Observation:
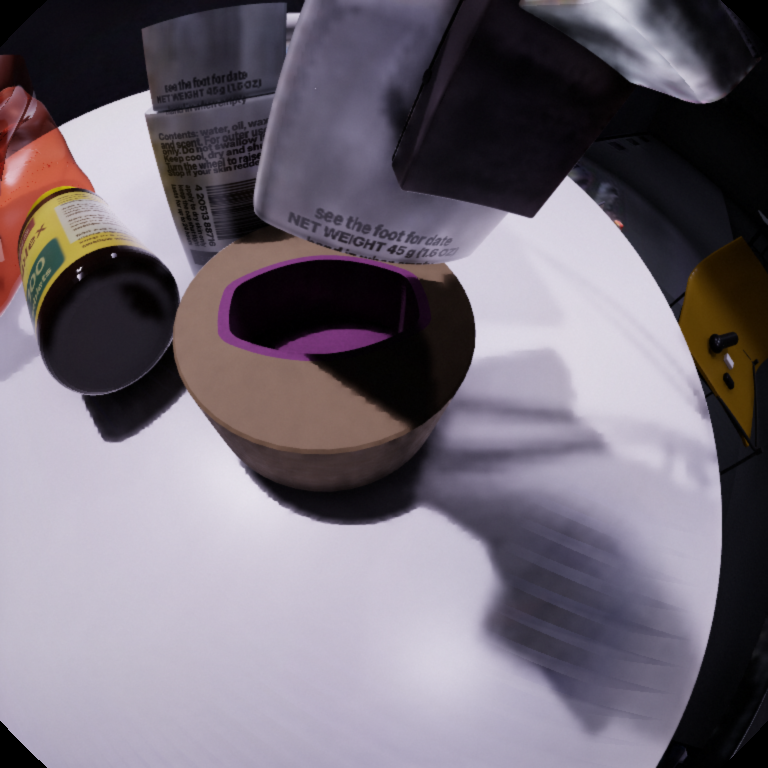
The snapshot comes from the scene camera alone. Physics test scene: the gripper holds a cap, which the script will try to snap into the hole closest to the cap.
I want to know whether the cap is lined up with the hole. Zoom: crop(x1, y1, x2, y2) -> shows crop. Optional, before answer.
crop(190, 110, 650, 570)
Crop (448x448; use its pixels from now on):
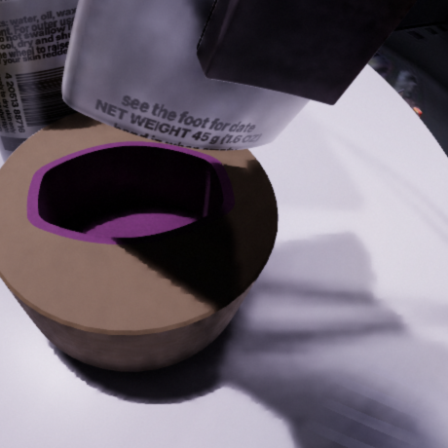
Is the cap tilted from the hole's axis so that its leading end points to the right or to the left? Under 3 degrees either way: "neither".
left
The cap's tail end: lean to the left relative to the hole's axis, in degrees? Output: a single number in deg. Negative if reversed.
-14
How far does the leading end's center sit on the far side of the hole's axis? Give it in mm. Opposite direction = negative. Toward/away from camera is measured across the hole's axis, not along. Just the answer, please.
2.3
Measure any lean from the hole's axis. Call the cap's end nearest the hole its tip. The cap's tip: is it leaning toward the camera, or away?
away
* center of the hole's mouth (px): (130, 185)
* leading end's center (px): (177, 94)
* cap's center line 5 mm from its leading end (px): (186, 76)
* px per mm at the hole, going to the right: 3.9
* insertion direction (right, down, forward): [-0.12, 0.50, 0.86]
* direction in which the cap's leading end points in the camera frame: [-0.37, 0.37, 0.85]
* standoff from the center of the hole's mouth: 26.2 mm
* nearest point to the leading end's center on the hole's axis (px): (130, 97)
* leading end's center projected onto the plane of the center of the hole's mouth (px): (167, 180)
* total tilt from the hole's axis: 16 degrees
